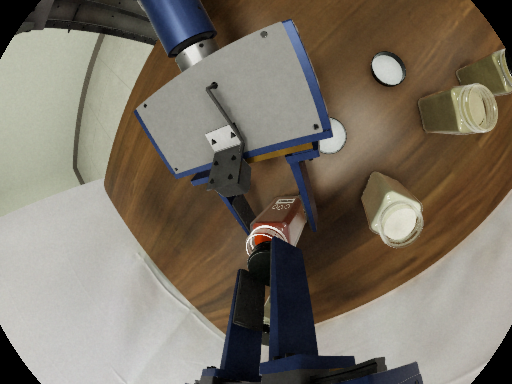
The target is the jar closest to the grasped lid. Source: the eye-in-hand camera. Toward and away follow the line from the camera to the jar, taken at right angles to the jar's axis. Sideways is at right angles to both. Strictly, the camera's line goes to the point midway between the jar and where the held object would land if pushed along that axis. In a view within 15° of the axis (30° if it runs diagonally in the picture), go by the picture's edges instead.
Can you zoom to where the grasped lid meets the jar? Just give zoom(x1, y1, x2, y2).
zoom(220, 180, 330, 290)
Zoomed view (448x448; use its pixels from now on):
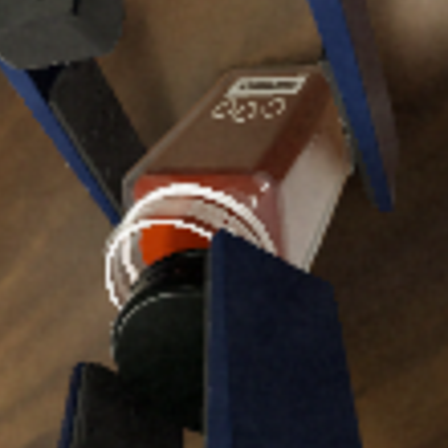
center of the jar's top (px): (177, 288)
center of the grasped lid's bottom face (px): (221, 329)
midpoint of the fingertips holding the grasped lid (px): (195, 335)
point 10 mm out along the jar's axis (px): (159, 313)
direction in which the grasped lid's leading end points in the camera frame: [0.35, -0.31, 0.88]
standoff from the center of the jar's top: 8.0 mm
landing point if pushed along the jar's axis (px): (233, 309)
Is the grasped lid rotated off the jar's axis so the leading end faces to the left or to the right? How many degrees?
3° left
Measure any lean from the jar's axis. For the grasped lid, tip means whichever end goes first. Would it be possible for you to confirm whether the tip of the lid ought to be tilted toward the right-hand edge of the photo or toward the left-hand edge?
It ought to be tilted toward the right-hand edge.
